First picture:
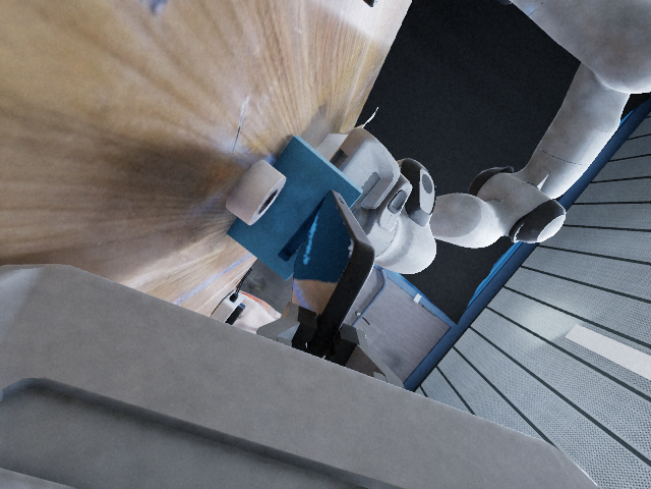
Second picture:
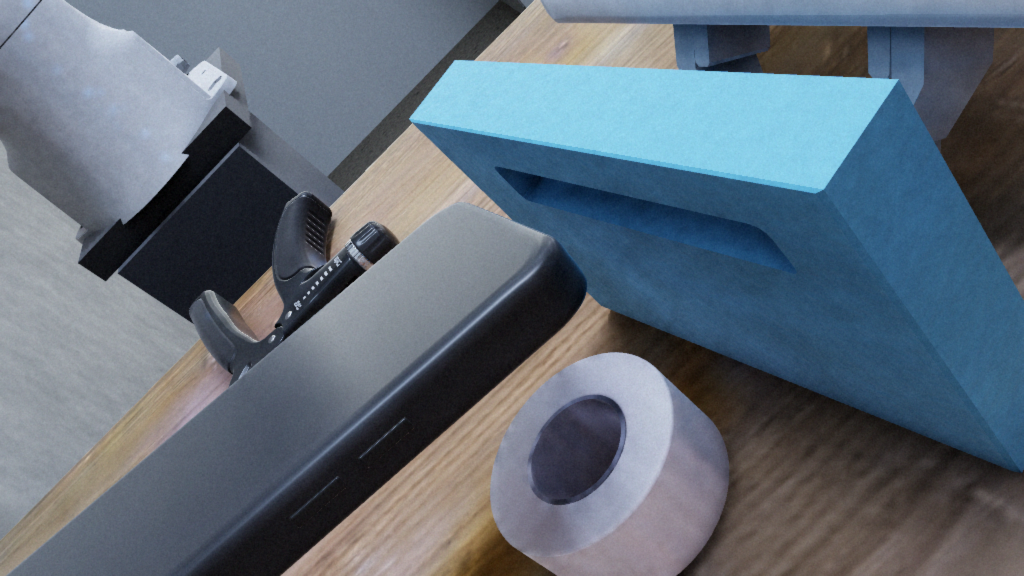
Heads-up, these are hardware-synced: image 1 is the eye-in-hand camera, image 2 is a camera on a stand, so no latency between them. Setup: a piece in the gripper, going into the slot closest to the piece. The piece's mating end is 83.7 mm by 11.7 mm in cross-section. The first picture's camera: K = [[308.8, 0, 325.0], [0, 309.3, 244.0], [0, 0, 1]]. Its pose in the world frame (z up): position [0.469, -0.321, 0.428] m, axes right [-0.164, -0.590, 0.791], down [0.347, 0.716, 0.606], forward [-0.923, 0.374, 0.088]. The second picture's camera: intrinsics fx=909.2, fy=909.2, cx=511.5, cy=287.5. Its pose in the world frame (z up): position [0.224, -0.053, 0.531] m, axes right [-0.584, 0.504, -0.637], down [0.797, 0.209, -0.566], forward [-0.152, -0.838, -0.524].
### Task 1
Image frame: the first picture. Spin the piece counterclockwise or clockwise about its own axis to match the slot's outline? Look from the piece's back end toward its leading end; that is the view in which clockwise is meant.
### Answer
clockwise
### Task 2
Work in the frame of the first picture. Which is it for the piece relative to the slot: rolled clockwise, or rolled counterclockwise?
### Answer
counterclockwise
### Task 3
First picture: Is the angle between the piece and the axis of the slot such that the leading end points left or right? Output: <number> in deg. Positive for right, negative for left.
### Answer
-13.0
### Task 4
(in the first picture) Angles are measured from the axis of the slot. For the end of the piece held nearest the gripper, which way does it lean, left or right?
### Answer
right
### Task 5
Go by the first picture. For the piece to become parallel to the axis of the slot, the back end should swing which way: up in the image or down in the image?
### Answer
down
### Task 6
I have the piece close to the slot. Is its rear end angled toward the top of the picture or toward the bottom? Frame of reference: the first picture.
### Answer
Top
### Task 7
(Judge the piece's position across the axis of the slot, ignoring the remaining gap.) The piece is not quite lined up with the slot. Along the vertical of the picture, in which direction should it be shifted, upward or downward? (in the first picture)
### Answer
Downward
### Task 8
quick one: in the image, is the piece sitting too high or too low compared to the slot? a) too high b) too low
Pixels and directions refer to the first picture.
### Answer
a
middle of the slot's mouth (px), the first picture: (305,230)
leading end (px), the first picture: (316,228)
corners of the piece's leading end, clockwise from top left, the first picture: (326,193), (337,197), (306,261), (296,257)
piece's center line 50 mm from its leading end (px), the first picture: (318,245)
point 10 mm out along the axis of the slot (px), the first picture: (302,234)
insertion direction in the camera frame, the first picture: [0.16, -0.35, 0.92]
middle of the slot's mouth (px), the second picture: (618,210)
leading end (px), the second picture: (518,232)
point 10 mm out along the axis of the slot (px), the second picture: (590,250)
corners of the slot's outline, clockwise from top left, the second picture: (490,164), (762,227), (800,275), (525,199)
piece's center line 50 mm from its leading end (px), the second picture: (332,391)
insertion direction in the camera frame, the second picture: [0.58, -0.80, 0.15]
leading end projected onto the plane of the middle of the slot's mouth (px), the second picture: (556,180)
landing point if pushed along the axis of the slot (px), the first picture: (318,224)
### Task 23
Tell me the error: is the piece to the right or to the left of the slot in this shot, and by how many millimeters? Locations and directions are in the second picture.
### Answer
To the left, 14.0 millimeters
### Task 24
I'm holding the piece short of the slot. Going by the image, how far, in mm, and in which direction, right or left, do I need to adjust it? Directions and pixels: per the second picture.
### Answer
14.0 mm, right
